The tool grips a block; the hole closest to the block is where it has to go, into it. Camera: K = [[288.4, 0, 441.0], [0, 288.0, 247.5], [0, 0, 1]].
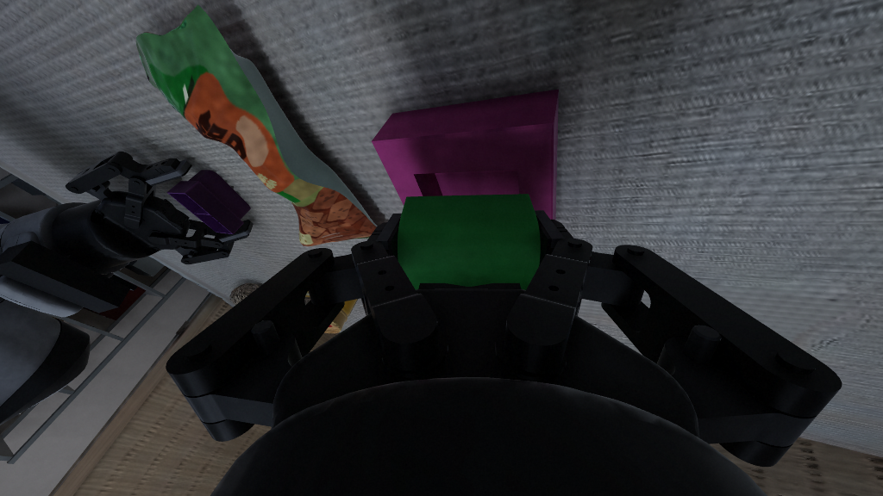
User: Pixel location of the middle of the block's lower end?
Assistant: (466, 242)

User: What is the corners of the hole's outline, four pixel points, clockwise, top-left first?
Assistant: (413, 174), (516, 169), (524, 244), (441, 239)

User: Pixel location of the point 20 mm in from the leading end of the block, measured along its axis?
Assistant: (467, 266)

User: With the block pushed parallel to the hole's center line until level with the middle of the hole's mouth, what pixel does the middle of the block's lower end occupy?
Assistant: (479, 202)

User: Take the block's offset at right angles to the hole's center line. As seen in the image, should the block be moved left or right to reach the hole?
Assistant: Left

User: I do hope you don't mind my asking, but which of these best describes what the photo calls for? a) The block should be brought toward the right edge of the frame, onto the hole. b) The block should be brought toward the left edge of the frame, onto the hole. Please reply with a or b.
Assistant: b

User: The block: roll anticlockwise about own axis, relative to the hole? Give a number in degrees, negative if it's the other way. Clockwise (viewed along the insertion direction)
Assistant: -11

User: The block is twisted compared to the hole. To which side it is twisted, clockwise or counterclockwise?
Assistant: Clockwise

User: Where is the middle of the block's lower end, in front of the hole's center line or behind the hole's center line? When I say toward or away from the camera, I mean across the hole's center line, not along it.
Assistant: in front

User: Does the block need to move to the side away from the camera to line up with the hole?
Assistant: Yes

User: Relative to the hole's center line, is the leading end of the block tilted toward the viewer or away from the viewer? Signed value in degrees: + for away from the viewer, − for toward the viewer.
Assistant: 16
